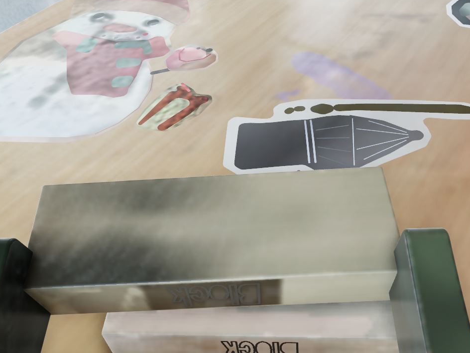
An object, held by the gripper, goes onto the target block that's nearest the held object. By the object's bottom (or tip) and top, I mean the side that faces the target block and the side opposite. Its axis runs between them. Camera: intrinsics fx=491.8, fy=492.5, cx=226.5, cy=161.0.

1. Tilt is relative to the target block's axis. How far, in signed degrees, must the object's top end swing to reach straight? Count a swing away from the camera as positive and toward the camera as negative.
+10.0°
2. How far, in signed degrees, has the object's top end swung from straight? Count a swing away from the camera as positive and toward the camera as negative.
-10.0°
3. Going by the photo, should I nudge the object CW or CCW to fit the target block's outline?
Nudge it 4.6° CW.
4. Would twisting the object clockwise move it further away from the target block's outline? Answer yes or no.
No
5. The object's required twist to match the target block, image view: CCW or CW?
CW
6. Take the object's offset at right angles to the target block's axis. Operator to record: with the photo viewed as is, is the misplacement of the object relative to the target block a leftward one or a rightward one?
Leftward
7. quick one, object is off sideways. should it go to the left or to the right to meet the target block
to the right
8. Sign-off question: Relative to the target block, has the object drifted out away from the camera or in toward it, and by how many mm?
Out away from the camera, 1.1 mm
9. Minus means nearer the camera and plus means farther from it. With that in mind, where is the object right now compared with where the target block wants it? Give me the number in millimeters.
+1.1 mm
